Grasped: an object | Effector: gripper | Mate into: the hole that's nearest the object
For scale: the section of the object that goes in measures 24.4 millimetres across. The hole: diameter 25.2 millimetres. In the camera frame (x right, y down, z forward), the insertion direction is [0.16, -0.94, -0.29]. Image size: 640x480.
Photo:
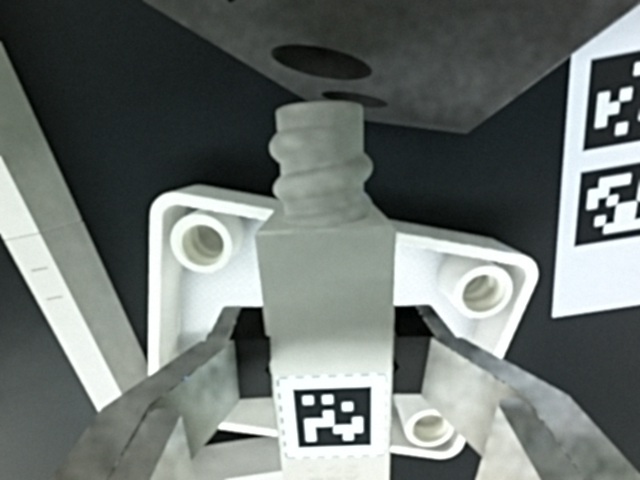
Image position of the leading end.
[319, 108]
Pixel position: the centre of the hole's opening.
[321, 64]
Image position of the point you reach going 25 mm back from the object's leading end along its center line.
[324, 214]
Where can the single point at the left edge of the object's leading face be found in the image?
[276, 110]
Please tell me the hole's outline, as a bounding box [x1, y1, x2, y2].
[270, 44, 371, 80]
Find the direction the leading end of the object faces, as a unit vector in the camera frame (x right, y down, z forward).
[-0.05, -0.96, -0.29]
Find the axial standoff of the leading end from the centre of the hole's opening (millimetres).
11
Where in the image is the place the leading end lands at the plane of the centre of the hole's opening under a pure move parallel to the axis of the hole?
[327, 55]
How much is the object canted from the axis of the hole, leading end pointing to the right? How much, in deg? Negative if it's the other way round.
-12
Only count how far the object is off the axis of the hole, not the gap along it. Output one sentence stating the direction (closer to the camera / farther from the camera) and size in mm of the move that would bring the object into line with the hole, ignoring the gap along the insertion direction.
Move it 8 mm farther from the camera.
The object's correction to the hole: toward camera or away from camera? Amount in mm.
Away from camera, 8 mm.
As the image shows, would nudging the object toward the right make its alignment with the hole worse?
Yes
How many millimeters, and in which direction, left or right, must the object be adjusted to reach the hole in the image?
1 mm, left
